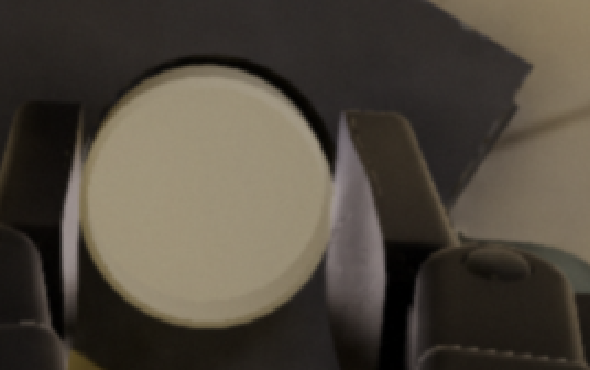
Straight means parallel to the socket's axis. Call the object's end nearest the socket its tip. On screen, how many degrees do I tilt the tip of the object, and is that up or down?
9°, down
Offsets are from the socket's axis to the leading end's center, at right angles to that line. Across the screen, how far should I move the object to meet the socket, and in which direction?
0.8 mm to the right
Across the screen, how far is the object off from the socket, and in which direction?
0.8 mm to the left
